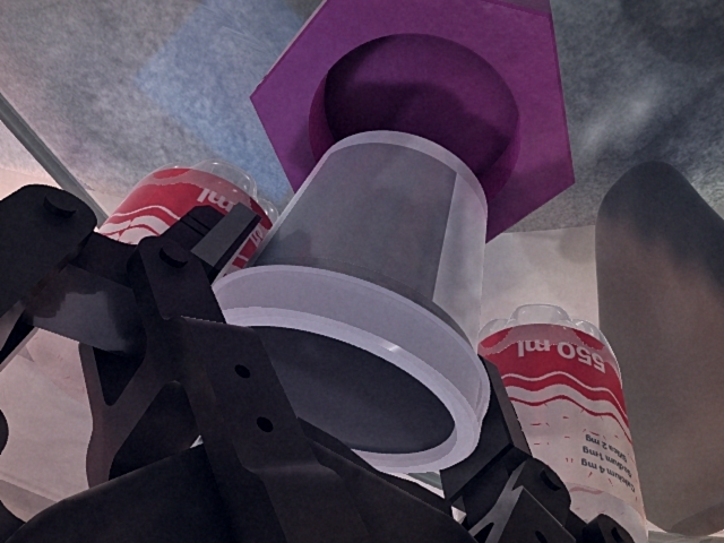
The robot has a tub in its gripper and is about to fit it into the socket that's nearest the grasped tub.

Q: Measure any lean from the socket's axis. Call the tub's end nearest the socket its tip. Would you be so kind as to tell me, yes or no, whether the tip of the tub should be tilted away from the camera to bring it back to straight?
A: Yes
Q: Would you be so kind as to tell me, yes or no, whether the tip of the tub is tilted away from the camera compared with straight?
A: No
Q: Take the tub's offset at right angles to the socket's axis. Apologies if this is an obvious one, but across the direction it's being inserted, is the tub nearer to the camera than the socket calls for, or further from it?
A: further
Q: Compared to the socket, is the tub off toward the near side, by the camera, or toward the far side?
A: Toward the far side, 14.9 mm.
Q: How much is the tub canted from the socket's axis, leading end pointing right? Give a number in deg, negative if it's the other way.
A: +5
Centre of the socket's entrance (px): (411, 141)
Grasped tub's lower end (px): (399, 199)
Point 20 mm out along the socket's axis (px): (402, 177)
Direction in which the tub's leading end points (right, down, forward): [0.28, -0.75, 0.60]
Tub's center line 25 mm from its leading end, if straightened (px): (387, 252)
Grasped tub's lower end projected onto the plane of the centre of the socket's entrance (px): (403, 184)
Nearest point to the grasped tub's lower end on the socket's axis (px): (408, 156)
